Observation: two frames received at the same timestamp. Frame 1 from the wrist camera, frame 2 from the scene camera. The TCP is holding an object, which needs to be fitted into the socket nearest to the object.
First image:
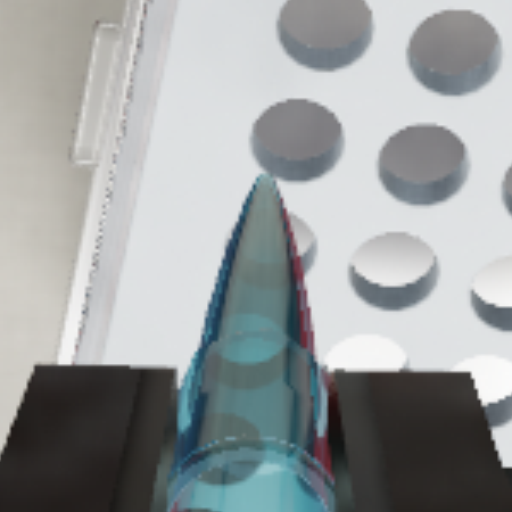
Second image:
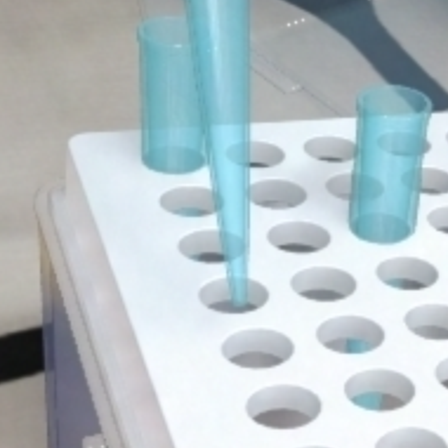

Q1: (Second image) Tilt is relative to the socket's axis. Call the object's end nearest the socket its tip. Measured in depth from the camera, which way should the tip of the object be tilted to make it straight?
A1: Away from the camera

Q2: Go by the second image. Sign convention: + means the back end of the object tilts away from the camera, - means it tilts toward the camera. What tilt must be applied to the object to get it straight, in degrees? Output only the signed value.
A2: -14.6

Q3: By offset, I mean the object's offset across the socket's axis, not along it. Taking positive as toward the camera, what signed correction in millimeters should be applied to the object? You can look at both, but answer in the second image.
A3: -1.1 mm

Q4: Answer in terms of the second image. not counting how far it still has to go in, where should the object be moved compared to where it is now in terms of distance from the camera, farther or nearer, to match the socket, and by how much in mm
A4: farther, 1.1 mm

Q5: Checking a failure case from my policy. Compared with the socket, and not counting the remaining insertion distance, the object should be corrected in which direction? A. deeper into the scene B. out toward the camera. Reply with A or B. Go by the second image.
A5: A

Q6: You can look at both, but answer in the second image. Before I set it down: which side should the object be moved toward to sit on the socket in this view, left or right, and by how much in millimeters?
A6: Right, 2.2 millimeters

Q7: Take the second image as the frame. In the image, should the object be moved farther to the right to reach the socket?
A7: Yes

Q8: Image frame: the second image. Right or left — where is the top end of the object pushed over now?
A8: It is pushed over to the left.
